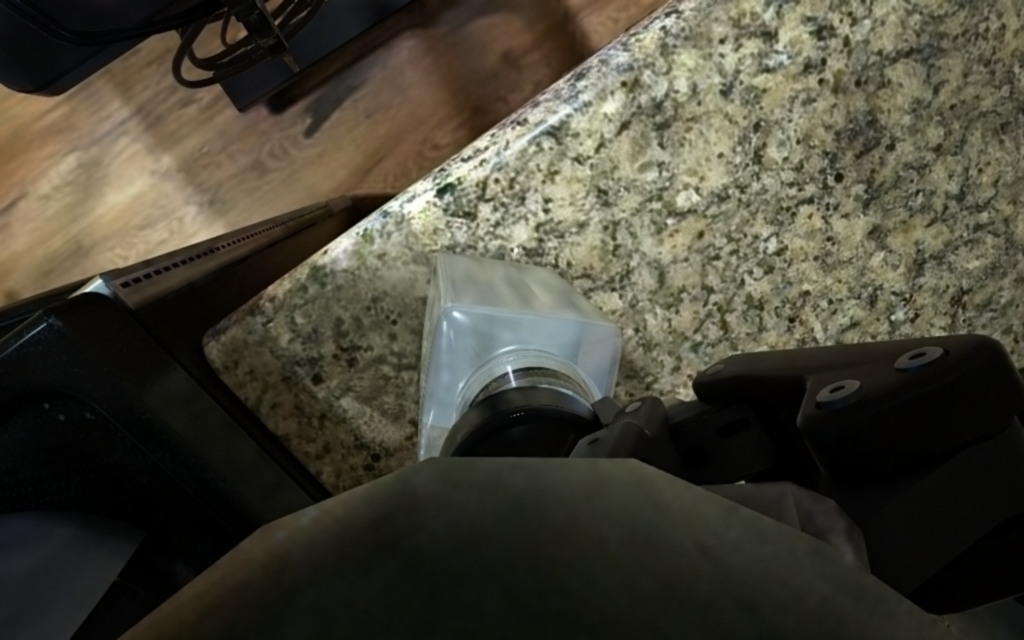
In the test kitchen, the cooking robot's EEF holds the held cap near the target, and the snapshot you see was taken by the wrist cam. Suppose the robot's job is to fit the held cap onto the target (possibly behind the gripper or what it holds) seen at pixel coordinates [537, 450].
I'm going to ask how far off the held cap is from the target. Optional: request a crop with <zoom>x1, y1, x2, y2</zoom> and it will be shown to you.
<zoom>390, 350, 680, 640</zoom>
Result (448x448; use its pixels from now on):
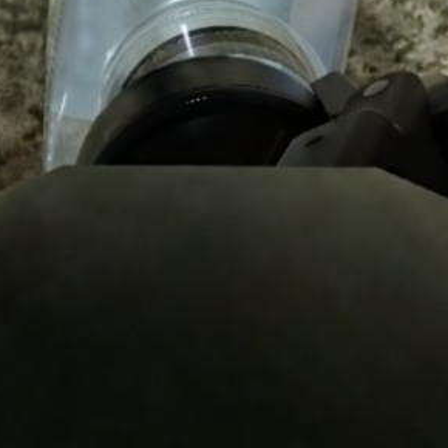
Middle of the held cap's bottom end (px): [211, 186]
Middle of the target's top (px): [228, 155]
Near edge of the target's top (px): [193, 54]
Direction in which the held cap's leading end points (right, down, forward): [-0.11, -0.21, 0.97]
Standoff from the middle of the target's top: 11 mm
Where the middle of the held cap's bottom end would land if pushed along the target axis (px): [202, 158]
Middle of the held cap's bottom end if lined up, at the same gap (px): [238, 182]

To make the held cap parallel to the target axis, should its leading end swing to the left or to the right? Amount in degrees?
1 deg left

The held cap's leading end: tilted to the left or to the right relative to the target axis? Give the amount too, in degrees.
1 deg right

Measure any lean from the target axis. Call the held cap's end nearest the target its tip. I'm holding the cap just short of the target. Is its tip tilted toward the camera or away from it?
Away from the camera.

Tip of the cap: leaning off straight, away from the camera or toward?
Away
